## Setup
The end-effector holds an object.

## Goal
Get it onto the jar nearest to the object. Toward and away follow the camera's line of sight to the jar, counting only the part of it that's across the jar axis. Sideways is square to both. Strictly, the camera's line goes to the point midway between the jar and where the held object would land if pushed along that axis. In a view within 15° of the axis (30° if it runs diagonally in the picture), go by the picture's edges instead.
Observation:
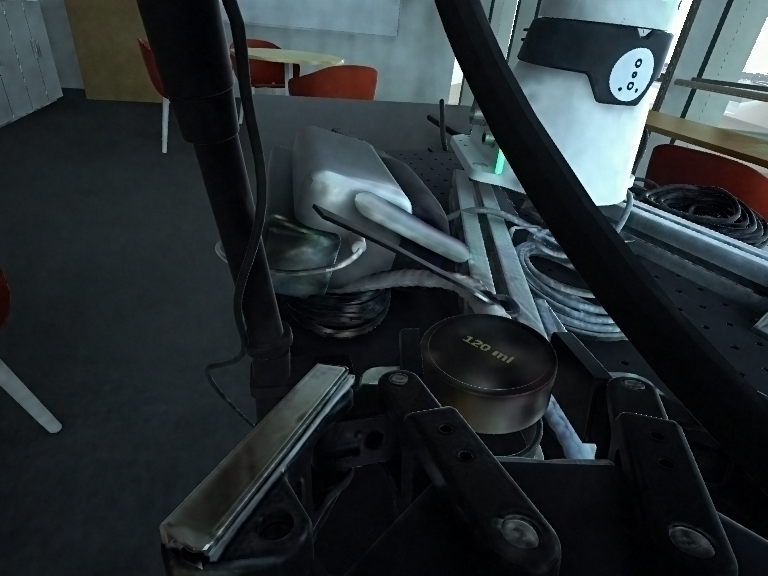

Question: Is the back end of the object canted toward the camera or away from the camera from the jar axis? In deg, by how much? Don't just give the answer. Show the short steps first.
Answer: If it were straight, the object would be seen about 50° from end-on
It's seen about 51° from end-on
Its back end leans 51 - 50 = 1° away from the camera, so its leading end points toward the camera
Answer: away, 1°
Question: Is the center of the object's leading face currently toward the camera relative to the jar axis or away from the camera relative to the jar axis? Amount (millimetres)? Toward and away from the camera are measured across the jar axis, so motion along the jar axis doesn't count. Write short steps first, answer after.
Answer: Leading end at (482, 384), jar at (484, 410)
Gap along the axis ≈ 15.0 mm
Pushed straight on, it lands at (474, 413)
Its miss has a component of 5.9 px toward the camera
Scale that way ≈ 1.8 px/mm
Offset = 5.9 / 1.8 = 3.3 mm
Answer: toward, 3.3 mm
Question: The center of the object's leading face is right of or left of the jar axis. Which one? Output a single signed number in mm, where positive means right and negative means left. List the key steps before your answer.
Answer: Leading end at (482, 384), jar at (484, 410)
Gap along the axis ≈ 15.0 mm
Pushed straight on, it lands at (474, 413)
Its miss has a component of 9.1 px left
Scale that way ≈ 2.66 px/mm
Offset = 9.1 / 2.66 = 3.4 mm
Answer: -3.4
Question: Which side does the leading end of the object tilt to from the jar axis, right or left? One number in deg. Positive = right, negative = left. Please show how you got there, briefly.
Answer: Leading end at (482, 384)
10 mm back along its center line: (485, 363)
If it were straight, that would be at (488, 364)
The difference has a component of 2.6 px left
At about 2.87 px/mm, that's 2.6 / 2.87 = 0.9 mm
Its back end leans asin(0.9 / 10) = 5° that way, so its leading end points right
Answer: 5
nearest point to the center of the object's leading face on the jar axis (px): (493, 382)
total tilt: 5°
